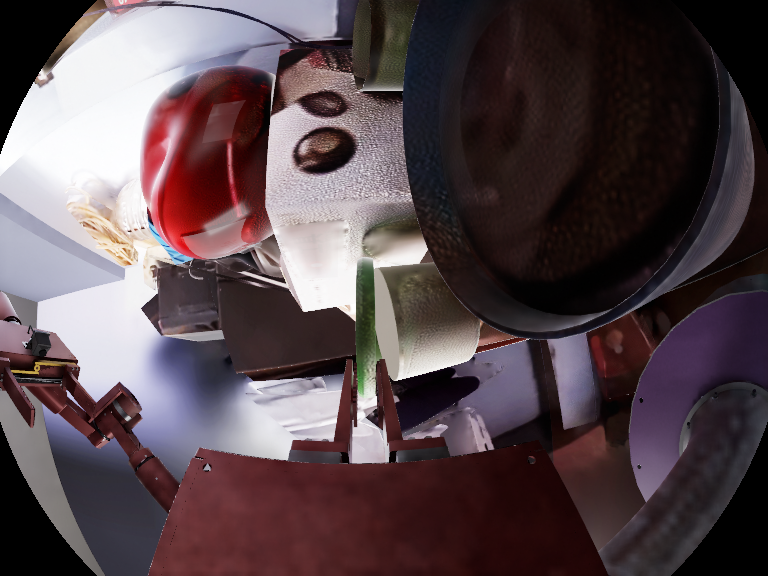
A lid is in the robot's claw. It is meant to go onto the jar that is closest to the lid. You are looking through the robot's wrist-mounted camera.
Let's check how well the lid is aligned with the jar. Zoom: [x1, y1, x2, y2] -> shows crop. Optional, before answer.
[210, 190, 510, 490]
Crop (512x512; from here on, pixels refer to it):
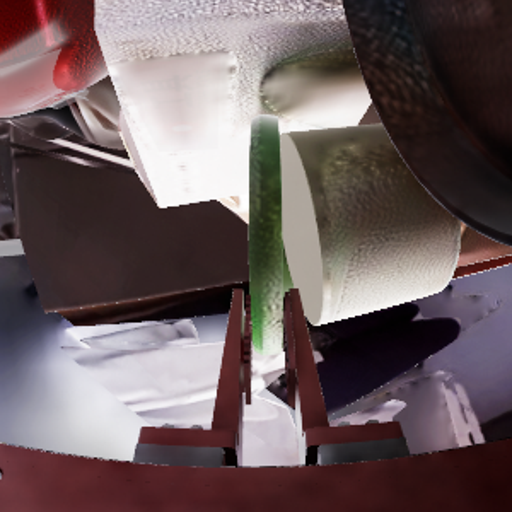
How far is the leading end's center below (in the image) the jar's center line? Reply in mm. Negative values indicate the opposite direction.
1.3
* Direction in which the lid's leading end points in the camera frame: [1.00, -0.01, 0.07]
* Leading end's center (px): (278, 234)
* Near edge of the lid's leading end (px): (282, 231)
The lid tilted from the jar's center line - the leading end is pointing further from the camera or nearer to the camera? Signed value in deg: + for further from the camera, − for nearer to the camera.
-7
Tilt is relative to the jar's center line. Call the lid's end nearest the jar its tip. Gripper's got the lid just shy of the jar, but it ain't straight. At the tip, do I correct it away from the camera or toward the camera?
Away
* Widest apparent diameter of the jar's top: 196 px
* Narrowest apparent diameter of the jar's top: 36 px
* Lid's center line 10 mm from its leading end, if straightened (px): (259, 238)
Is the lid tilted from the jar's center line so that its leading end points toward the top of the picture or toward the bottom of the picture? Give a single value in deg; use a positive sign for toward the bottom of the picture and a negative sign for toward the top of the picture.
9
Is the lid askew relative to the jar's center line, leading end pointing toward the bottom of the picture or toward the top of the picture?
Down
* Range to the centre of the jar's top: 27.4 cm
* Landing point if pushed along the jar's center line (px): (306, 230)
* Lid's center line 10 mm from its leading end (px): (258, 235)
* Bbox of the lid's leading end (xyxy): [275, 116, 283, 353]
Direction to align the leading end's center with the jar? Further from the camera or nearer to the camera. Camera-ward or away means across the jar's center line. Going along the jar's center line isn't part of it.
Further
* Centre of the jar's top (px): (295, 229)
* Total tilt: 11°
